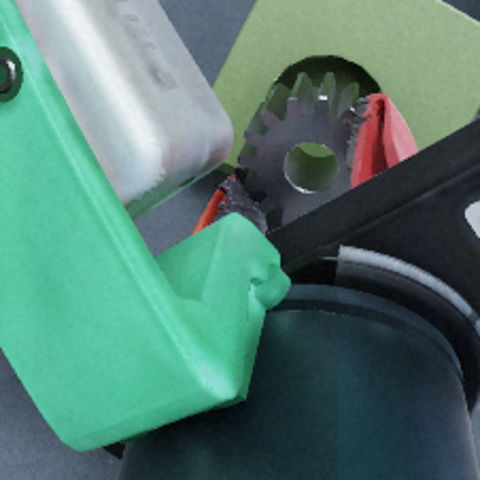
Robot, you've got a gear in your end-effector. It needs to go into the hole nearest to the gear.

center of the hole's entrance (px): (324, 118)
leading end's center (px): (319, 134)
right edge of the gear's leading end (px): (386, 137)
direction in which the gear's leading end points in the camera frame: [0.15, -0.39, 0.91]
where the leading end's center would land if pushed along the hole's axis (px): (321, 126)
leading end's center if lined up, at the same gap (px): (322, 126)
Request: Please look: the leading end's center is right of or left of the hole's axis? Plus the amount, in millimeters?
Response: left, 1 mm
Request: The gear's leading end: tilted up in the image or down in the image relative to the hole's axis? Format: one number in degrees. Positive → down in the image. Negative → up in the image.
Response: -11
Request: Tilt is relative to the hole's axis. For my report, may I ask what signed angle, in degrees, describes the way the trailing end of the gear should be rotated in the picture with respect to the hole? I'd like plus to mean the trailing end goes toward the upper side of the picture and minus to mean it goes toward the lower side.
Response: +11°
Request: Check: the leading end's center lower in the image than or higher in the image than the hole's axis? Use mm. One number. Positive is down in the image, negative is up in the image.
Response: +3
